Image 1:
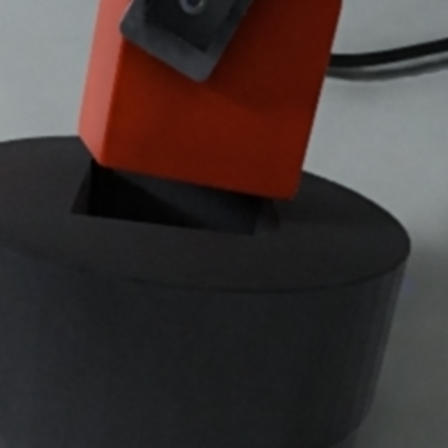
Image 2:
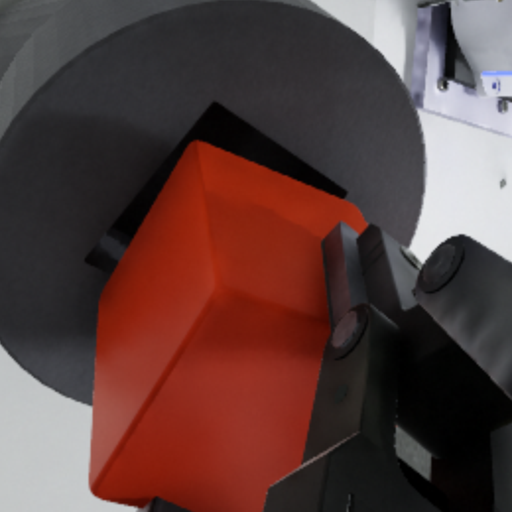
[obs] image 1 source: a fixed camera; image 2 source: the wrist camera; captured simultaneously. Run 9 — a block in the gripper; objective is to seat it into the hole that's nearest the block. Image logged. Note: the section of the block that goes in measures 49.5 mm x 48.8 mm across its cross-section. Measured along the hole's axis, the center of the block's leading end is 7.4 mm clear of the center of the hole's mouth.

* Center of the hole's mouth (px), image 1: (179, 195)
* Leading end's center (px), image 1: (178, 165)
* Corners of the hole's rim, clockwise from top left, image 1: (91, 157), (265, 181), (286, 240), (69, 213)
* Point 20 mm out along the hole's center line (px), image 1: (189, 120)
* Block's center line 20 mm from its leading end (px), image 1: (195, 89)
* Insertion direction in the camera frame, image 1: [-0.16, 0.92, 0.36]
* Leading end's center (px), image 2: (230, 249)
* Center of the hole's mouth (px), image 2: (223, 224)
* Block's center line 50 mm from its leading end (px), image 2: (267, 429)
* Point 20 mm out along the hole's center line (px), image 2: (246, 274)
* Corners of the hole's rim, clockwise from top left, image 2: (213, 99), (349, 192), (232, 334), (82, 261)
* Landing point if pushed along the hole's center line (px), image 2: (222, 232)
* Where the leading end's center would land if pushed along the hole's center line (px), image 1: (175, 192)

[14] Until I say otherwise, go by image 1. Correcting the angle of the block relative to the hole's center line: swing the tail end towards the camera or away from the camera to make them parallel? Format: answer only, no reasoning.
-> Towards

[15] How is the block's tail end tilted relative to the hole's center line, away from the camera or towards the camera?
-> Away

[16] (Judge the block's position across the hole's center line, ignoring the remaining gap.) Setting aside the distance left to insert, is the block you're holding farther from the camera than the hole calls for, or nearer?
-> Farther

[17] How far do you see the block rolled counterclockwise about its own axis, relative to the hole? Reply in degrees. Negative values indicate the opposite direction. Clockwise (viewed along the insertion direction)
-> 12

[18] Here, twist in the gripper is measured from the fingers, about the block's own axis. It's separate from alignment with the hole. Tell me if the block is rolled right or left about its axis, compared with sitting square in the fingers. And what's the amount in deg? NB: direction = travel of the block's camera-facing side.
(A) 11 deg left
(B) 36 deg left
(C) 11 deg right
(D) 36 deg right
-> C

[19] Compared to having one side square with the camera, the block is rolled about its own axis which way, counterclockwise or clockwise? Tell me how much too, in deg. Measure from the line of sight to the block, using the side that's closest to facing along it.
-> Counterclockwise, 15 deg

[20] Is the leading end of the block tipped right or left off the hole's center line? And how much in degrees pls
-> Left, 5 deg

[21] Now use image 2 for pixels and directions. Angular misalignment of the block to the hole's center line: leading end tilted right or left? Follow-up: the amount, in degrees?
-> Right, 8 deg

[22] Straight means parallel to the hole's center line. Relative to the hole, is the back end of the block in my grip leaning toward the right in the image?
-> No
